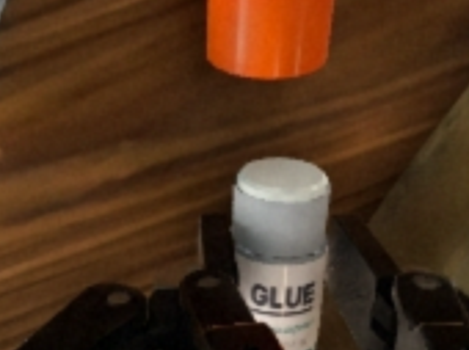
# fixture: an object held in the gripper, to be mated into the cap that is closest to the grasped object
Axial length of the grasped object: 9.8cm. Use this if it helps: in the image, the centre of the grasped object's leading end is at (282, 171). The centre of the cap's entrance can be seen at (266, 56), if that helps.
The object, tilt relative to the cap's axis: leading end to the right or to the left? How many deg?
1° left
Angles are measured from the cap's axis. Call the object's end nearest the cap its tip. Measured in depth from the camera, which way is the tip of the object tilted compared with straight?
Away from the camera
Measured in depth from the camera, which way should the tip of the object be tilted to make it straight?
Toward the camera
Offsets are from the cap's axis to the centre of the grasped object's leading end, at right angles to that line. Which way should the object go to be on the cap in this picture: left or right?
left
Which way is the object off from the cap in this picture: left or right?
right
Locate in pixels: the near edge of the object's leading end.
(281, 189)
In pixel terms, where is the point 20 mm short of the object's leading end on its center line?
(277, 240)
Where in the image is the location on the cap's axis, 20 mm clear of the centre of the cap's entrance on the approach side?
(260, 133)
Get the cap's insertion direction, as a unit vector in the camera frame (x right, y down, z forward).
[-0.03, -0.84, -0.55]
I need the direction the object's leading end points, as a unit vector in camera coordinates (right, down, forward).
[-0.02, -0.91, -0.42]
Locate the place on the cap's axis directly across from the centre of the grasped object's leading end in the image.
(258, 169)
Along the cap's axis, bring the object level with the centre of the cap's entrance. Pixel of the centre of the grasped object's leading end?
(293, 57)
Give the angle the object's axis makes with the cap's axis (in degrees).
8
